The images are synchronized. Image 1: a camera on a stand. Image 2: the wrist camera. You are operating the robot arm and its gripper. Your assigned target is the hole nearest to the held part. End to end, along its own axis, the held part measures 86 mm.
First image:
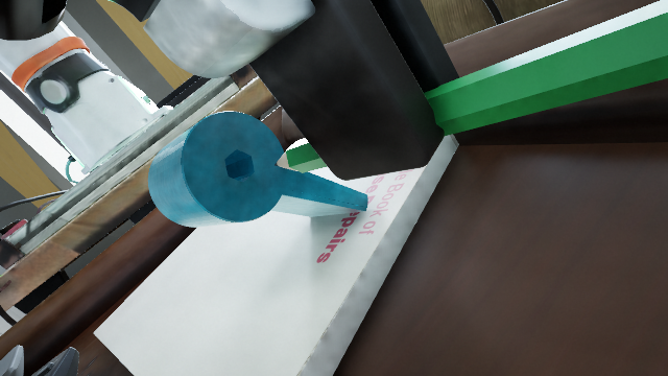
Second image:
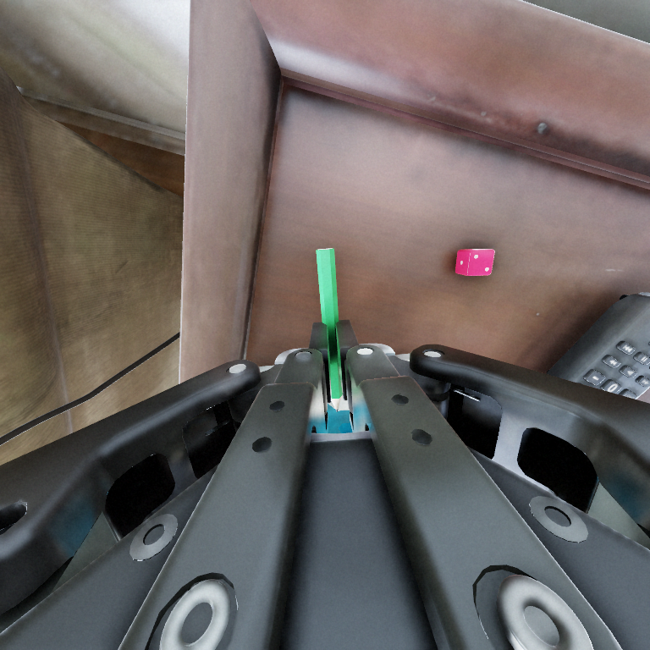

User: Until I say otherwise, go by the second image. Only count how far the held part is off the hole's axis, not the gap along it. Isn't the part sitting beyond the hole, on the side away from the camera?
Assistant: Yes
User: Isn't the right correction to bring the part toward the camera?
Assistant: Yes
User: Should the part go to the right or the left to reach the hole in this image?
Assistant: The right
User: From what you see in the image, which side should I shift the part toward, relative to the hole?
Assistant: The right
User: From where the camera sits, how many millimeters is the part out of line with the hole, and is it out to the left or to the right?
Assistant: 4.5 mm, to the left
